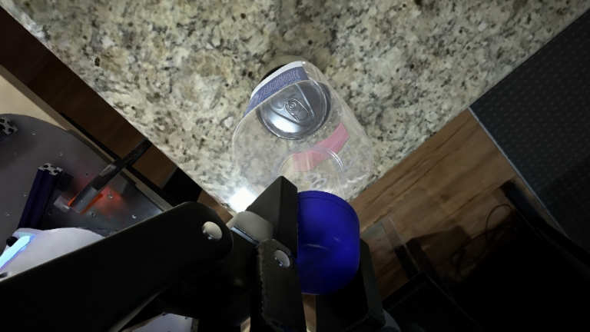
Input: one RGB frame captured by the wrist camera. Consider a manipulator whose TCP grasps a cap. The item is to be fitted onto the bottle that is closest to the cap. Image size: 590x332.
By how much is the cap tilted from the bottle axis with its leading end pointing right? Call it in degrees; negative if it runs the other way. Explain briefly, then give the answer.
Leading end at (315, 224)
20 mm back along its center line: (311, 268)
If it were straight, that would be at (321, 256)
The difference has a component of 11.8 px left
At about 3.27 px/mm, that's 11.8 / 3.27 = 3.6 mm
Its tail end leans asin(3.6 / 20) = 10° that way, so its leading end points right
So: 10

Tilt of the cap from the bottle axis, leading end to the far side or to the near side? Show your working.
Leading end at (315, 224)
20 mm back along its center line: (311, 268)
If it were straight, that would be at (321, 256)
The difference has a component of 11.2 px to the far side
At about 2.79 px/mm, that's 11.2 / 2.79 = 4.0 mm
Its tail end leans asin(4.0 / 20) = 12° that way, so its leading end points to the near side
So: Near side

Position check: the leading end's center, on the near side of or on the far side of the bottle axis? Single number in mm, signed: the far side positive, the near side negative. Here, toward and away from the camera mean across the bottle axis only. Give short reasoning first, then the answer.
Leading end at (315, 224), bottle at (311, 200)
Gap along the axis ≈ 11.9 mm
Pushed straight on, it lands at (312, 209)
Its miss has a component of 9.6 px to the far side
Scale that way ≈ 2.38 px/mm
Offset = 9.6 / 2.38 = 4.0 mm
So: 4.0
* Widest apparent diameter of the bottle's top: 67 px
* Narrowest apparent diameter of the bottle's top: 60 px
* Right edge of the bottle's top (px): (344, 194)
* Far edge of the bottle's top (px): (316, 229)
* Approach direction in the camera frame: [-0.03, -0.34, 0.94]
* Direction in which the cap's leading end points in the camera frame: [0.11, -0.54, 0.83]
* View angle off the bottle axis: 25°
